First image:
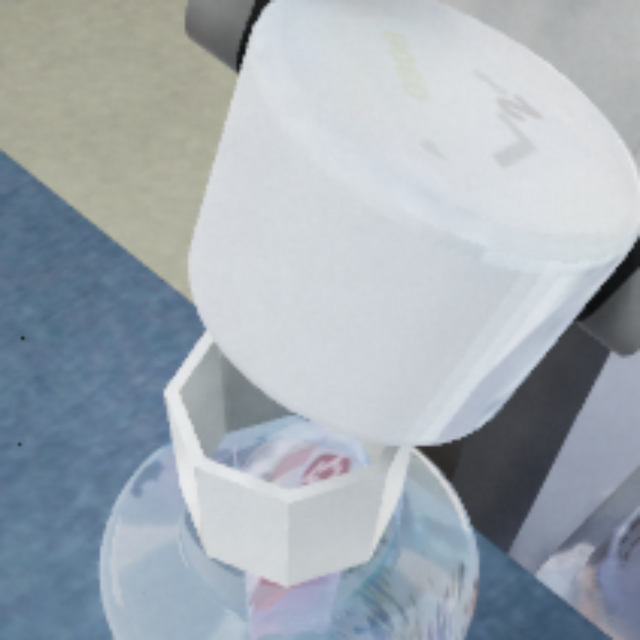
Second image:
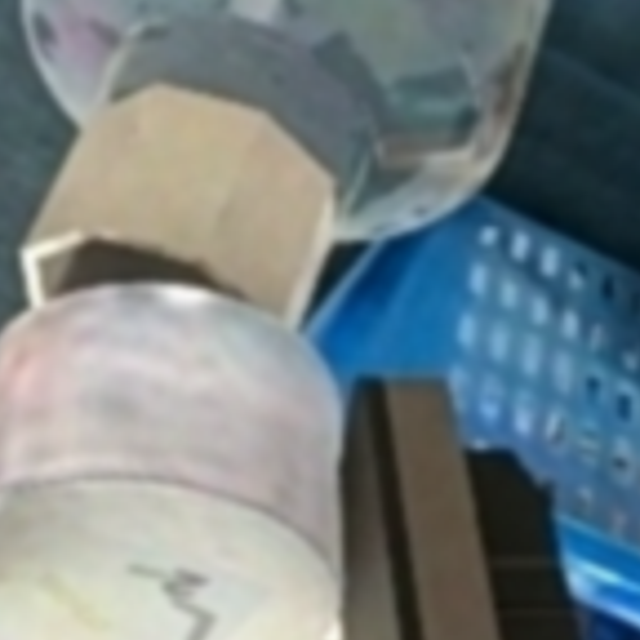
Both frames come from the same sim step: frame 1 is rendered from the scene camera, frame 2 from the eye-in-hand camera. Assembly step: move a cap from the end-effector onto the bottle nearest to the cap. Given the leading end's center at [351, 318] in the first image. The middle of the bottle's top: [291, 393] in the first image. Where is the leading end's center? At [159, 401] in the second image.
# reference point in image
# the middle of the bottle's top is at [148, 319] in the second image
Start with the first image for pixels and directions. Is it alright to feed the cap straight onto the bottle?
No. Swing the cap's tail end 18° to the left and 4° toward the viewer, pivoting on its leading end. Shift the cap 5 mm to the left and 1 mm toward the viewer. Then push it straight on.
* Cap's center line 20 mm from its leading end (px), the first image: [456, 119]
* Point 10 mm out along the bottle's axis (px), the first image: [294, 321]
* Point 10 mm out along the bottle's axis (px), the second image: [111, 405]
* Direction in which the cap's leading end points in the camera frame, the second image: [0.05, -0.73, 0.68]
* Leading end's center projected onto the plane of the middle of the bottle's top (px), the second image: [194, 315]
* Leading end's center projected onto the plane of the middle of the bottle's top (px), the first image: [343, 389]

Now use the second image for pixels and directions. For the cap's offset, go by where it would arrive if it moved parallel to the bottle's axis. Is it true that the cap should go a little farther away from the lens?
Yes

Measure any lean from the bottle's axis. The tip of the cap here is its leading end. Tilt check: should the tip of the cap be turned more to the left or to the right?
right

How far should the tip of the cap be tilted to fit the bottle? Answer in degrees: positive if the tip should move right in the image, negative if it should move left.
+13°
